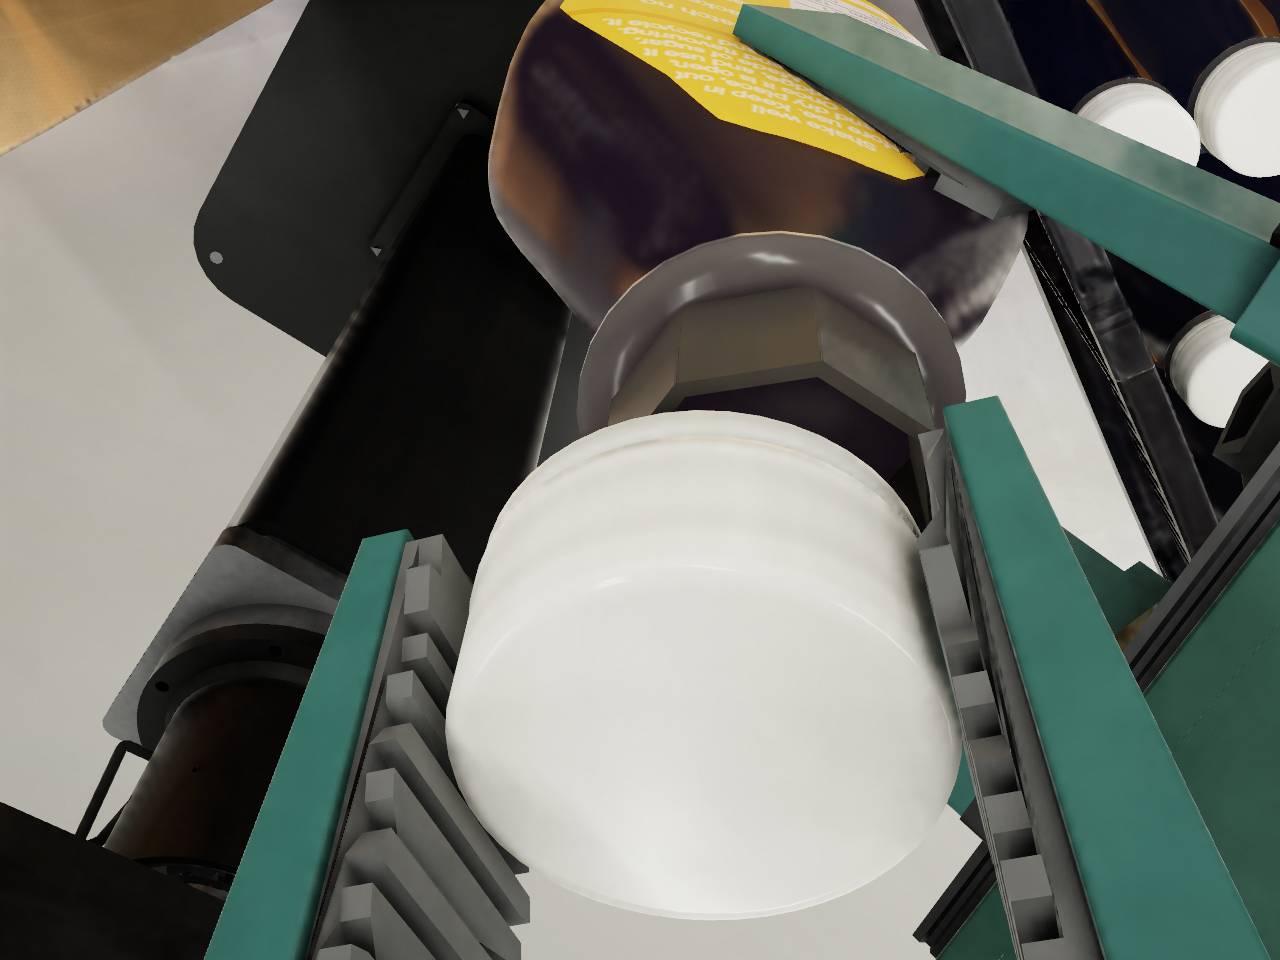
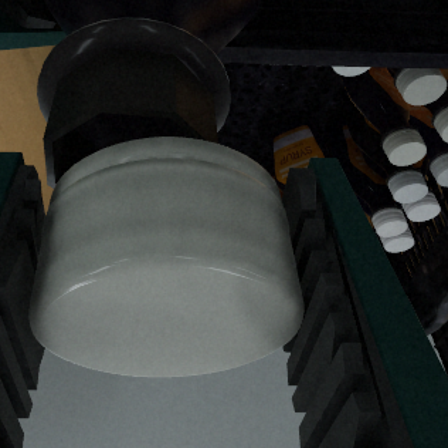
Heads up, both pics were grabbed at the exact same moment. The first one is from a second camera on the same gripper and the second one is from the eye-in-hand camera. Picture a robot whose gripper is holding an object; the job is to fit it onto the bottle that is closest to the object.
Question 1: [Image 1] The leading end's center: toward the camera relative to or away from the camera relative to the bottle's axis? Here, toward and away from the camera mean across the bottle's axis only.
away
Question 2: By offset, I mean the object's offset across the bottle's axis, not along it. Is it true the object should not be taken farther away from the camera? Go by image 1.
Yes
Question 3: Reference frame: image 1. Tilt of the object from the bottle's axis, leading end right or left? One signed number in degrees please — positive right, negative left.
1
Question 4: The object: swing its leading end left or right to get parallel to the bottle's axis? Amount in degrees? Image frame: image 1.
left, 1°
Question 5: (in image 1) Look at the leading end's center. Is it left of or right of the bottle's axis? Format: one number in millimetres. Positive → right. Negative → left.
-6.1
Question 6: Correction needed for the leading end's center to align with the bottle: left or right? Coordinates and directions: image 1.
right
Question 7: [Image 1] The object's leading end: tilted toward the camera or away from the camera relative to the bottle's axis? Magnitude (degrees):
toward, 1°
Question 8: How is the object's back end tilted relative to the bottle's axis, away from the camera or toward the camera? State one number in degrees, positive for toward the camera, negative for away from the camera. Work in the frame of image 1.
-1
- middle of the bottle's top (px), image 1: [772, 518]
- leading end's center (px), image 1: [704, 596]
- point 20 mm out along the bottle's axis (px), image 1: [784, 675]
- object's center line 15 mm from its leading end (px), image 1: [700, 730]
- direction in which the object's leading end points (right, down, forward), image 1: [0.06, -0.57, 0.82]
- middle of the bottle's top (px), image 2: [131, 170]
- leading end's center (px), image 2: [166, 214]
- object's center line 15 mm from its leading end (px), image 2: [167, 305]
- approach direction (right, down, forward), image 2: [-0.01, -0.69, 0.73]
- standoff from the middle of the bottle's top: 8.9 mm
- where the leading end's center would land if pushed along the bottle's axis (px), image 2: [166, 170]
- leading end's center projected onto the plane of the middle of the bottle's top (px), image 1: [704, 533]
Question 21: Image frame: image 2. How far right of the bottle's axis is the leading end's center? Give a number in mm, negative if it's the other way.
6.2
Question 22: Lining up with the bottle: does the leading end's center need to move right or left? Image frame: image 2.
left
